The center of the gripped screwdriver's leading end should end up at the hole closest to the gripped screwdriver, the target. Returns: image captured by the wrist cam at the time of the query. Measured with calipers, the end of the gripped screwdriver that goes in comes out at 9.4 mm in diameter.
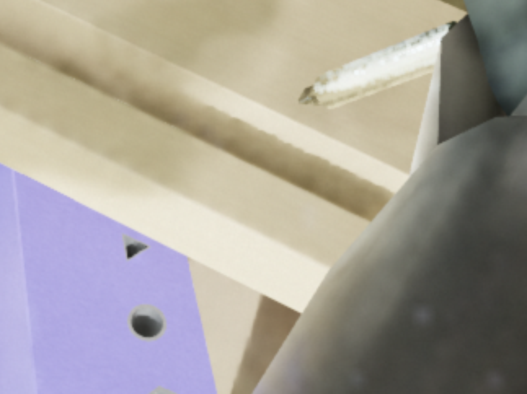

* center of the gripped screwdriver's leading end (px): (299, 102)
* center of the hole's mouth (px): (147, 322)
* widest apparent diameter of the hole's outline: 33 px
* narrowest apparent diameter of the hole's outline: 29 px
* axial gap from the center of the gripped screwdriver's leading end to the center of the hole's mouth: 127 mm
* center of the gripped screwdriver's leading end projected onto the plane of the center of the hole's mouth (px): (131, 337)

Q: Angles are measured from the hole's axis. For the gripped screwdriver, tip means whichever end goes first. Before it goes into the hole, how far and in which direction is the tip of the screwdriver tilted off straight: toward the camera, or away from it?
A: 11° away from the camera

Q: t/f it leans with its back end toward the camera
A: true

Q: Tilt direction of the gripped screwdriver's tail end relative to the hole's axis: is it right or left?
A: right

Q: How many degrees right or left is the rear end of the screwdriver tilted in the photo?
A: 22° right.

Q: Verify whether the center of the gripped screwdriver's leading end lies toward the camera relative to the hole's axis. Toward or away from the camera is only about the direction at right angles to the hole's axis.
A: yes
